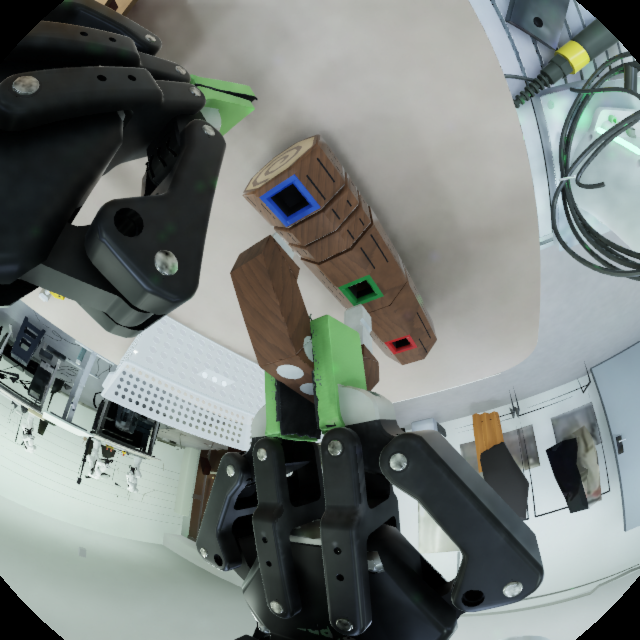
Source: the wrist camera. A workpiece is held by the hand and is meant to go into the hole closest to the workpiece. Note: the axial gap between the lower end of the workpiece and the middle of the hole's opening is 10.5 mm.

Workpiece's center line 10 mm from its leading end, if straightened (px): [358, 323]
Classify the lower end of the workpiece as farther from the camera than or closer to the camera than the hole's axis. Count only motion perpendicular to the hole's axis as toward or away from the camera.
Farther
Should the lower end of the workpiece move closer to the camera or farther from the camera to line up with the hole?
Closer
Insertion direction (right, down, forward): [0.04, -0.79, 0.61]
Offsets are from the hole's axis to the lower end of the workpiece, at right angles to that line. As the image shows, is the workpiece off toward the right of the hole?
No
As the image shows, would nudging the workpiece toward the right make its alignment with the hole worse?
No
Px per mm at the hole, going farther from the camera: 1.1
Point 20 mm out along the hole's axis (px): [363, 317]
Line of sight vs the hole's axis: 47°
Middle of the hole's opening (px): [361, 291]
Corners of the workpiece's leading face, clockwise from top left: [346, 307], [361, 302], [369, 312], [354, 318]
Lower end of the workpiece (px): [357, 310]
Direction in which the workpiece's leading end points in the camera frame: [0.09, -0.74, 0.67]
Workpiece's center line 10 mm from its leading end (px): [357, 322]
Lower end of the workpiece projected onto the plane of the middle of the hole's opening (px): [357, 297]
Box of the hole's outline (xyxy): [345, 280, 376, 302]
